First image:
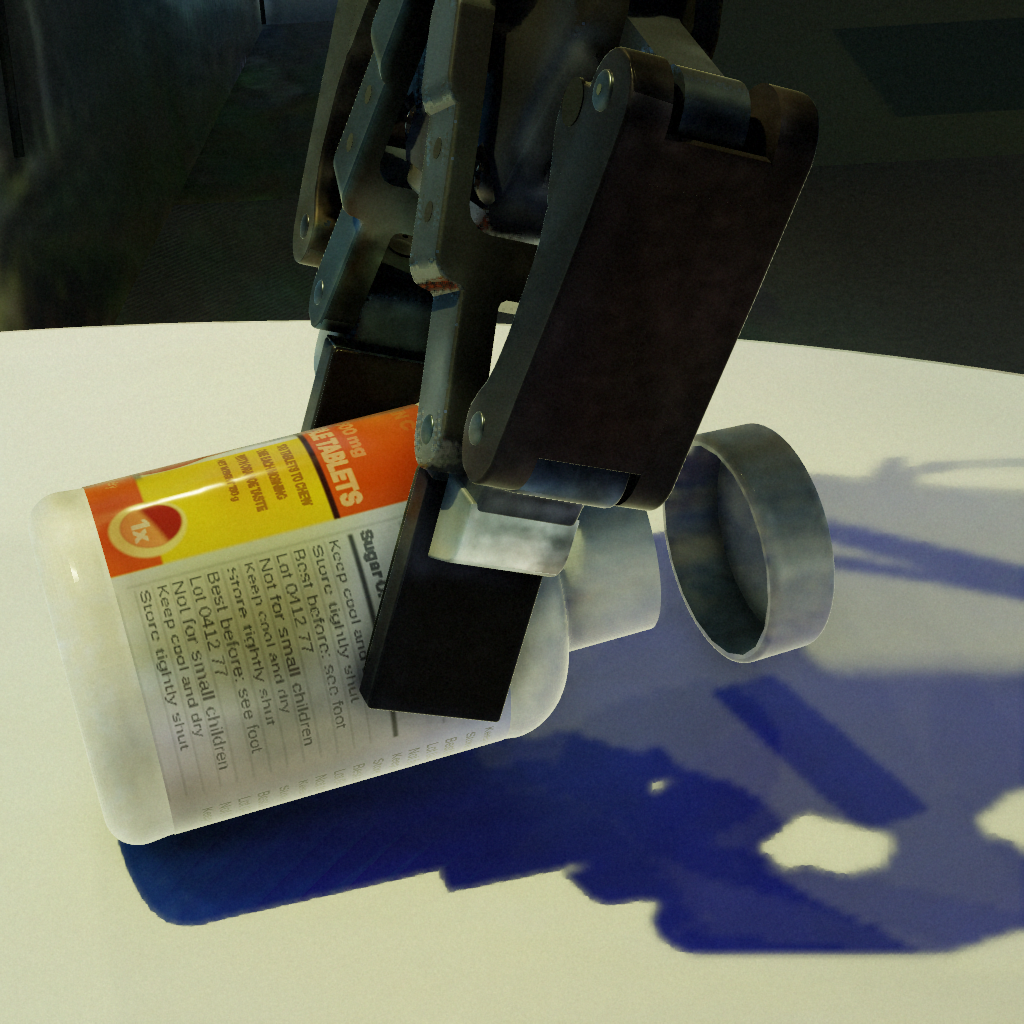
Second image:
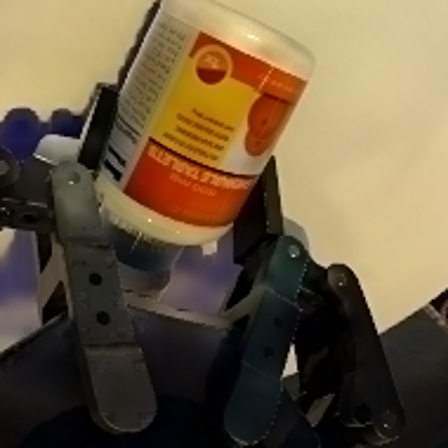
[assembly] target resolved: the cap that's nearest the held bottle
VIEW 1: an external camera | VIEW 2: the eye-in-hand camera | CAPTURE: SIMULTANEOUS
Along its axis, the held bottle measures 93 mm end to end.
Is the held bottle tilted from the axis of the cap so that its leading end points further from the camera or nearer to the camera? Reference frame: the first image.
nearer

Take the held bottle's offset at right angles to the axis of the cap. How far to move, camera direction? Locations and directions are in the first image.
6.2 mm away from the camera.

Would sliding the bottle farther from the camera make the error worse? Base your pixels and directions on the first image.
No
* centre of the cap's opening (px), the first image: (714, 550)
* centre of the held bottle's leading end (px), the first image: (621, 527)
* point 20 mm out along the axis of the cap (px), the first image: (608, 577)
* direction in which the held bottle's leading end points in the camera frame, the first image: [0.95, -0.25, 0.21]
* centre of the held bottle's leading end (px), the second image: (134, 242)
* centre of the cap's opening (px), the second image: (126, 260)
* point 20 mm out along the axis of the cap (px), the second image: (140, 225)
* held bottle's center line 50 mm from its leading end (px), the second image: (192, 130)
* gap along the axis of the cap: 18.1 mm
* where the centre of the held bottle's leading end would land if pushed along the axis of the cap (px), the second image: (121, 274)
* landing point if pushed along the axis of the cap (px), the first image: (718, 503)

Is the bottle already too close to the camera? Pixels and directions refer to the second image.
Yes
